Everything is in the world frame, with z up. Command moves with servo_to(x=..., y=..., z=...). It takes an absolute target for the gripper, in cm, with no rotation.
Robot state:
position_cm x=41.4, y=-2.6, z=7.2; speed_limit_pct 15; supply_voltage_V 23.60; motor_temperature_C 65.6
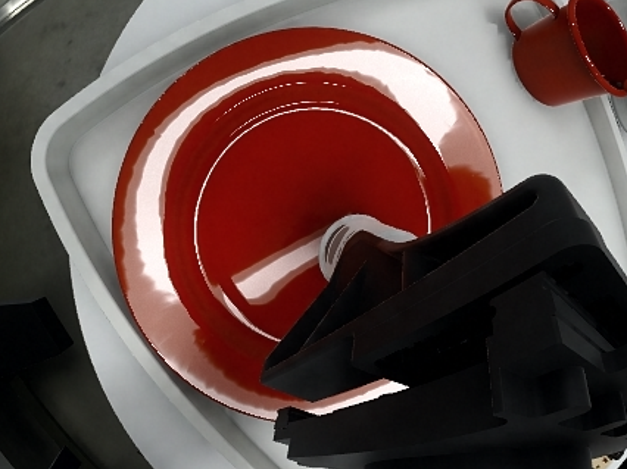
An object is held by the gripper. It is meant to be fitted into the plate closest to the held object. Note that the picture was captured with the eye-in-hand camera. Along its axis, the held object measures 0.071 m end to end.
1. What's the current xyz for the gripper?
x=41.4, y=-2.6, z=7.2

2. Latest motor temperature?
65.6 C
